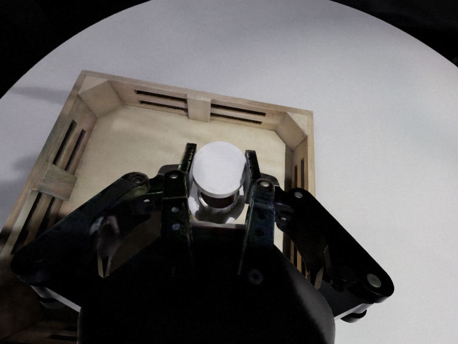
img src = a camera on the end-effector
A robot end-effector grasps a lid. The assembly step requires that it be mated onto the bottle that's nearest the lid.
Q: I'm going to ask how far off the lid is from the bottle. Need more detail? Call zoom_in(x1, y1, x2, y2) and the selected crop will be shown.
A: zoom_in(160, 130, 260, 230)
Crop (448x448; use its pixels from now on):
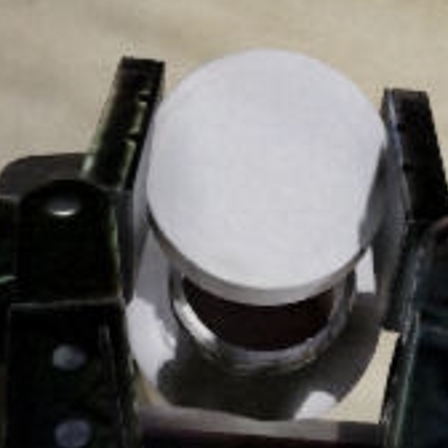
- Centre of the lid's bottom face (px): [265, 185]
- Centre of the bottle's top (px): [265, 267]
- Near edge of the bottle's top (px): [244, 359]
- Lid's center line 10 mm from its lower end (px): [269, 165]
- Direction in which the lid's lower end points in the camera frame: [-0.11, 0.31, 0.94]
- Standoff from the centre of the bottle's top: 23 mm
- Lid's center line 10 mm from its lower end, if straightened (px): [269, 163]
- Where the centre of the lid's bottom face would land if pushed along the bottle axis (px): [257, 227]
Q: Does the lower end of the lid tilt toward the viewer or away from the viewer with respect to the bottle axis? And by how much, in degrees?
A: Away, 2 degrees
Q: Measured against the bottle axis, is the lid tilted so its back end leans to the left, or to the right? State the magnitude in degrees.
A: 0 degrees
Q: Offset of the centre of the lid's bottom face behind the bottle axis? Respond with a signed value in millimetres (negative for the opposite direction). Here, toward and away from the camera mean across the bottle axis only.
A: 7
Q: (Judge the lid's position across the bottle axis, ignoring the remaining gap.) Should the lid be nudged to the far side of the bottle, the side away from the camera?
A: No
